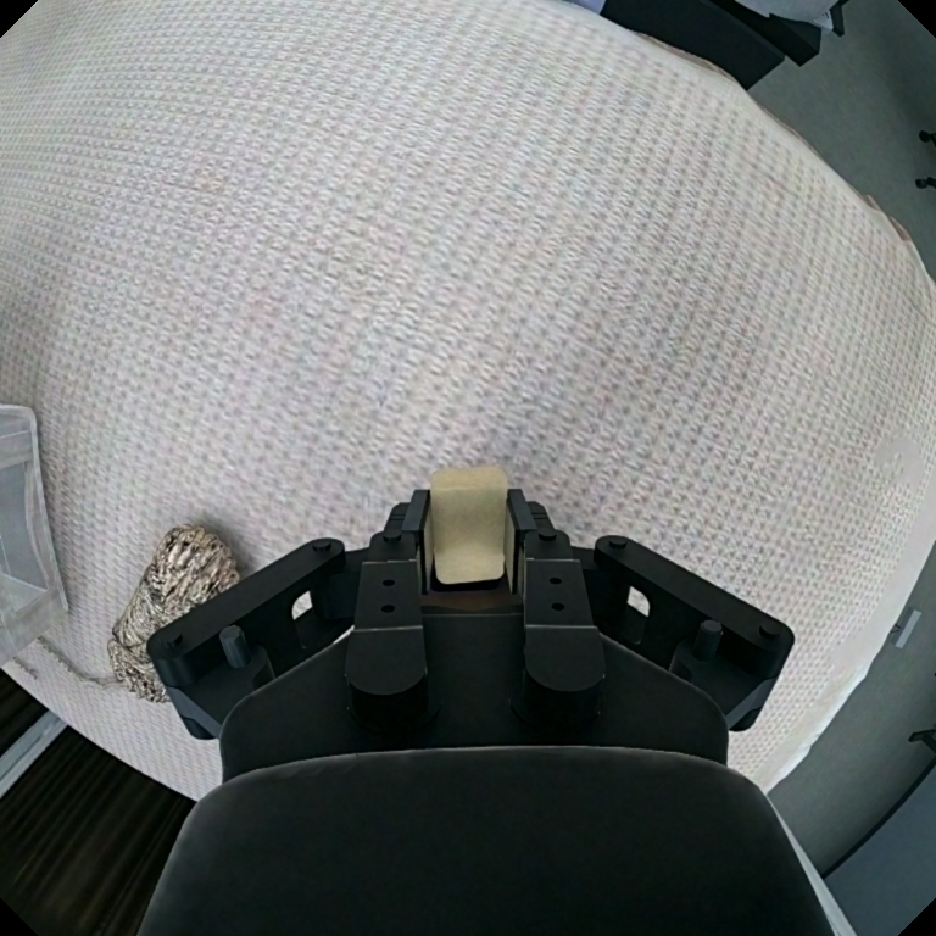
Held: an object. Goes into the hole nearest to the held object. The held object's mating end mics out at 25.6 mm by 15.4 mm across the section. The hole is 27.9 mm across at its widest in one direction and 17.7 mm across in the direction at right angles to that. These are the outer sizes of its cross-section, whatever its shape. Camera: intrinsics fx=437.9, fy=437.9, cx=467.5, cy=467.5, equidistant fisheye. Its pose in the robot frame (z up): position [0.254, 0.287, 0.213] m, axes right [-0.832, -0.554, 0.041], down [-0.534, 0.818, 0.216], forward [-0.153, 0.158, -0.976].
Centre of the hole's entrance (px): (464, 574)
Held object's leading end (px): (468, 570)
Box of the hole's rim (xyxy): [428, 558, 501, 591]
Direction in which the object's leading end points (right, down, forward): [0.00, 0.87, 0.49]
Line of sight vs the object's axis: 48°
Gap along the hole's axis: 2.4 mm
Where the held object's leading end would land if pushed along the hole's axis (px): (469, 574)
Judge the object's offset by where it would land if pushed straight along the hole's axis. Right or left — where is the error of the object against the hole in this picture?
Right
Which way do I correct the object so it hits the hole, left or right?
left
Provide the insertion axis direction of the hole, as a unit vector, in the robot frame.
[-0.54, 0.78, -0.31]
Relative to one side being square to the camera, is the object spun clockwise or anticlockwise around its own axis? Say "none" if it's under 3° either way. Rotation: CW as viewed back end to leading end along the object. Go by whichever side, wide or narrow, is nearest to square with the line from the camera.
Anticlockwise
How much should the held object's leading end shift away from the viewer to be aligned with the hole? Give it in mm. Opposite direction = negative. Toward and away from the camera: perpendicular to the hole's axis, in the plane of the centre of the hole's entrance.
-0.1
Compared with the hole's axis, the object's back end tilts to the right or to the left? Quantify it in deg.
0°
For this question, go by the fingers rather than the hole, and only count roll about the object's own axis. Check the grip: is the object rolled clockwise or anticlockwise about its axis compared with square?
Anticlockwise
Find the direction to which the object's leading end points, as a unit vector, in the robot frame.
[-0.54, 0.79, -0.28]
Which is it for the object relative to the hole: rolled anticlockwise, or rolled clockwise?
Anticlockwise
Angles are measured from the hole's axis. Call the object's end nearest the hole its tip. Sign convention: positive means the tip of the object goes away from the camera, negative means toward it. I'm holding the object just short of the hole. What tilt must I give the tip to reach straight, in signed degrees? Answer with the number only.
2
